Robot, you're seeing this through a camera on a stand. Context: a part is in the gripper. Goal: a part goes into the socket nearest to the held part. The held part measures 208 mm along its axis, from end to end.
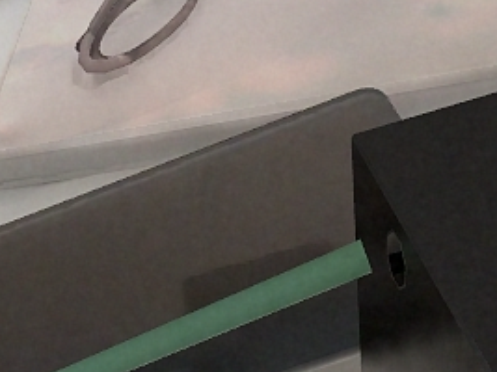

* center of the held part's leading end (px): x=367, y=255
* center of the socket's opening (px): x=396, y=260
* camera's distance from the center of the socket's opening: 10.9 cm
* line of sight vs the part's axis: 87 degrees
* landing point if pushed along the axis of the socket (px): x=393, y=248
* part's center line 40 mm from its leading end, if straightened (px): x=96, y=328

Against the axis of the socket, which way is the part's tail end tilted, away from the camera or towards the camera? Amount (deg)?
away, 9 degrees

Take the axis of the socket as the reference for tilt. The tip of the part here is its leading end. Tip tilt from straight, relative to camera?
9° toward the camera.

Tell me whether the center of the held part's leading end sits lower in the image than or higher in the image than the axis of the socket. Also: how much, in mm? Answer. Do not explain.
higher, 1.7 mm

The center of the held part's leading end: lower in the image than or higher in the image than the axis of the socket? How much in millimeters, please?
higher, 1.7 mm

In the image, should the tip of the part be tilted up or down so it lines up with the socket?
down

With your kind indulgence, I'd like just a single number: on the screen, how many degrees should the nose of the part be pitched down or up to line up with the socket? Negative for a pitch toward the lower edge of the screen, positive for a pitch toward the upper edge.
-8°
